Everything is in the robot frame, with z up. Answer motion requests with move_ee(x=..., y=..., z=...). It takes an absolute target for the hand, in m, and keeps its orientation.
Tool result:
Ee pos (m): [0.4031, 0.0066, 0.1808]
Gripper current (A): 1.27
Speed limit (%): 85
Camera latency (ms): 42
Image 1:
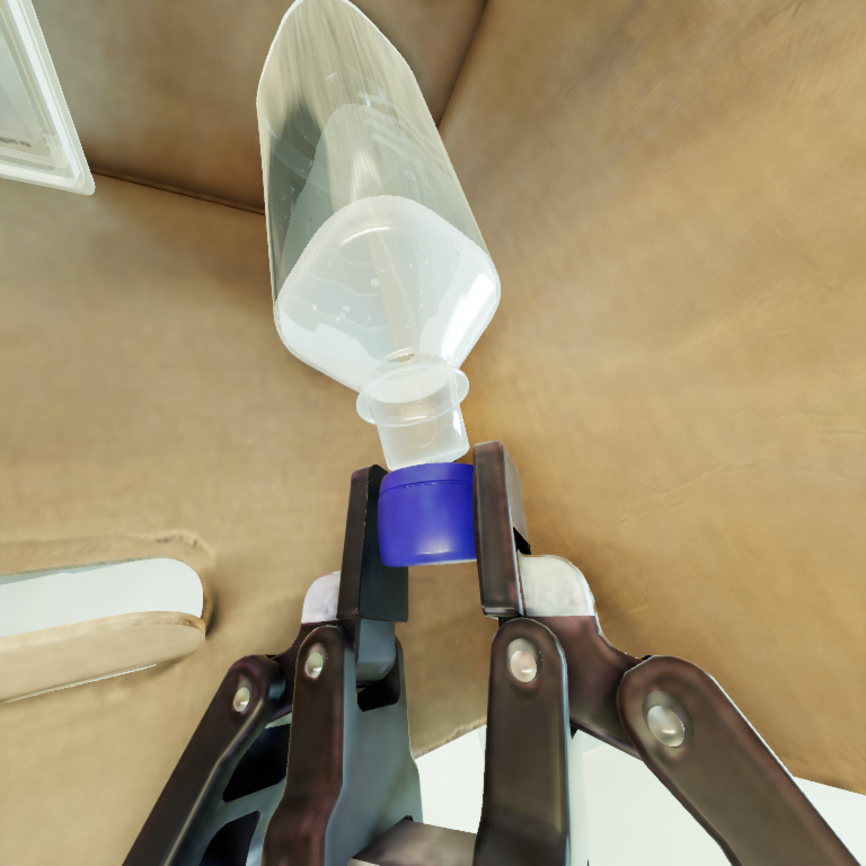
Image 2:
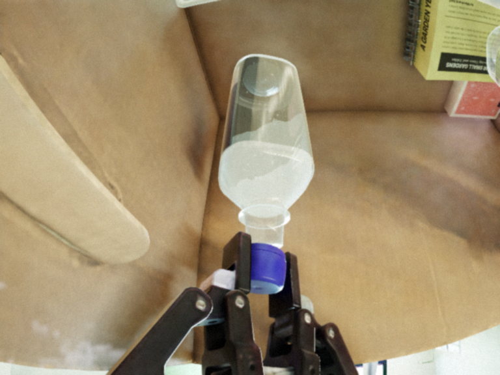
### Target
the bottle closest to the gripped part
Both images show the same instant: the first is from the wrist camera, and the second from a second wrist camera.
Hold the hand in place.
move_ee(x=0.4031, y=0.0066, z=0.1808)
